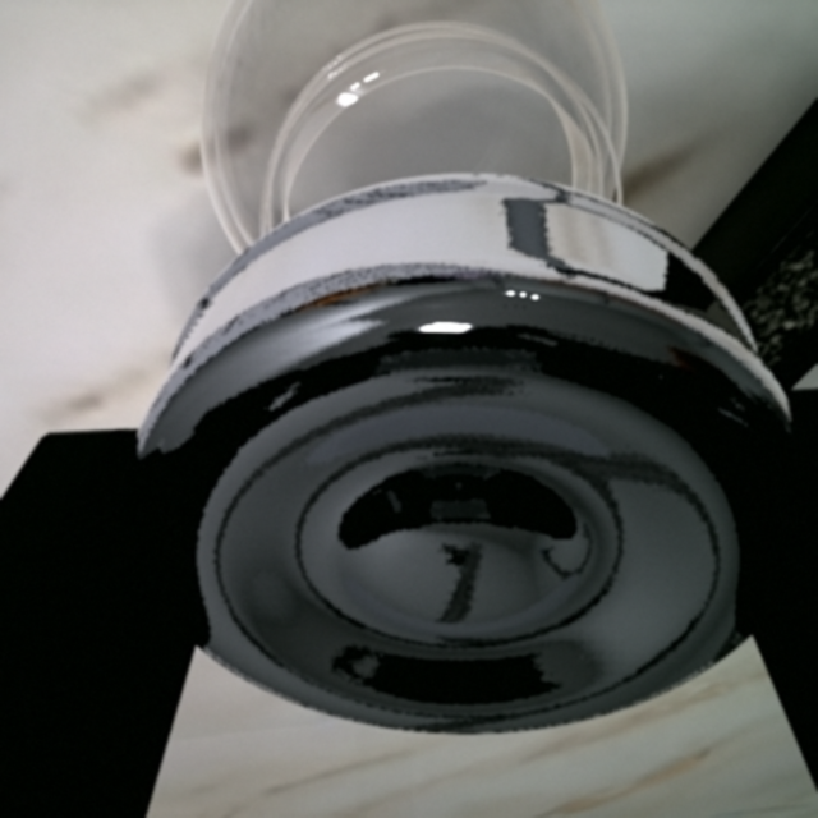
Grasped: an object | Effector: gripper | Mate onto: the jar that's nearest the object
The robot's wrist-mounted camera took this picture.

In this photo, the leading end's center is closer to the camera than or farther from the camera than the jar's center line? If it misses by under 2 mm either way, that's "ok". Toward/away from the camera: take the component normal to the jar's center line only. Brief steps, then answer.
Leading end at [456, 456], jar at [447, 248]
Gap along the axis ≈ 35.7 mm
Pushed straight on, it lands at [417, 283]
Its miss has a component of 25.1 px farther from the camera
Scale that way ≈ 6.85 px/mm
Offset = 25.1 / 6.85 = 3.7 mm
Final answer: Farther

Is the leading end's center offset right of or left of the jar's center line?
Left

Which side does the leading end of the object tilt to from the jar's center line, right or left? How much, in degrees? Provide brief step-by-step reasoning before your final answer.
Leading end at [456, 456]
10 mm back along its center line: [458, 540]
If it were straight, that would be at [474, 537]
The difference has a component of 16.1 px left
At about 12.35 px/mm, that's 16.1 / 12.35 = 1.3 mm
Its back end leans asin(1.3 / 10) = 7° that way, so its leading end points right
Final answer: 7 degrees right

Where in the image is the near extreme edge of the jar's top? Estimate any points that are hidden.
[396, 52]

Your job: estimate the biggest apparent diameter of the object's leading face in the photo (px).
591

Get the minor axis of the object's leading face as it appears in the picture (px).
450

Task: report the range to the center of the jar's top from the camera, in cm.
9.0 cm

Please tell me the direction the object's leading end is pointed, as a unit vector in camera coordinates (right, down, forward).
[0.04, -0.62, 0.78]

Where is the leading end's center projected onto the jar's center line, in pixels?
[502, 412]
